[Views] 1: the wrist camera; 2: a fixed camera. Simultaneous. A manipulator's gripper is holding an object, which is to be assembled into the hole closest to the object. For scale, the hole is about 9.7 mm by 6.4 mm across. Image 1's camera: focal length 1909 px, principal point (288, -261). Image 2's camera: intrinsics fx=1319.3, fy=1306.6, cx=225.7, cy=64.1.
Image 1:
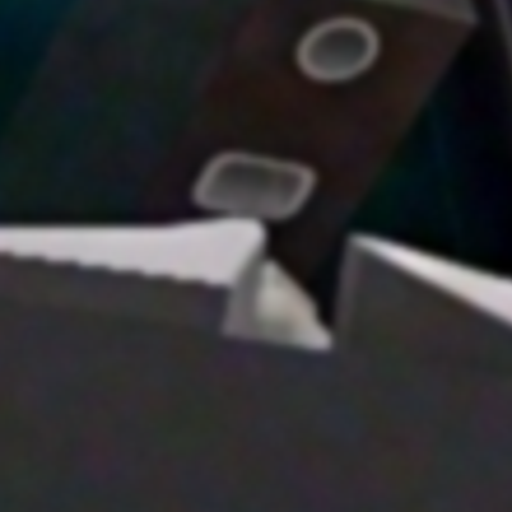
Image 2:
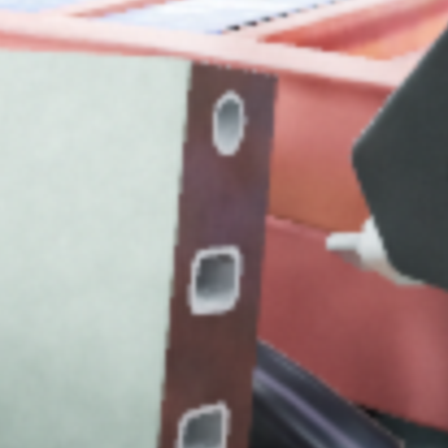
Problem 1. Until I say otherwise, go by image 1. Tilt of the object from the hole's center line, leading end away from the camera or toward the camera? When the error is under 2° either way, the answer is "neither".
Away
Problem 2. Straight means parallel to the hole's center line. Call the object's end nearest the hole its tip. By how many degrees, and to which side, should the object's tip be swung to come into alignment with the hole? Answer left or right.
10.2 degrees, left
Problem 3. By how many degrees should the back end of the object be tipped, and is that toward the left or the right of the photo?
10.2°, toward the right.
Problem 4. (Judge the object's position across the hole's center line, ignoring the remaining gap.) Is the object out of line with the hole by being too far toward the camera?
Yes
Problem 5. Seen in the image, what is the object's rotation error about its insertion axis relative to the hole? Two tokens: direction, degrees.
clockwise 25.2
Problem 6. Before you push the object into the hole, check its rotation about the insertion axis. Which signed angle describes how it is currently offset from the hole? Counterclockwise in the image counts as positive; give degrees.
-25.2°
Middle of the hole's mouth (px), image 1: (254, 187)
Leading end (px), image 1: (287, 286)
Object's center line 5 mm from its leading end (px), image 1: (285, 319)
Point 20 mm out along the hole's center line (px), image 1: (293, 346)
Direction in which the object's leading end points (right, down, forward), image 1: [0.03, -0.32, 0.95]
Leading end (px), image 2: (344, 253)
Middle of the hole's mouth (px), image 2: (215, 280)
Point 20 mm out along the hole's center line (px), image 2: (365, 302)
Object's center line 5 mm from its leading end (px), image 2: (377, 251)
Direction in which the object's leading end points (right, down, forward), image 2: [-0.67, 0.13, 0.73]
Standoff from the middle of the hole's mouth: 18.2 mm
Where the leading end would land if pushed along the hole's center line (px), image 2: (207, 235)
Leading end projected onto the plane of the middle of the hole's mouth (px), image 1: (251, 143)
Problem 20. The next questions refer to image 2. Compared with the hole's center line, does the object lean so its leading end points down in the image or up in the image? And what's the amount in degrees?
6.5° down
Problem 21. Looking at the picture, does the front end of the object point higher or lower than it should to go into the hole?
lower
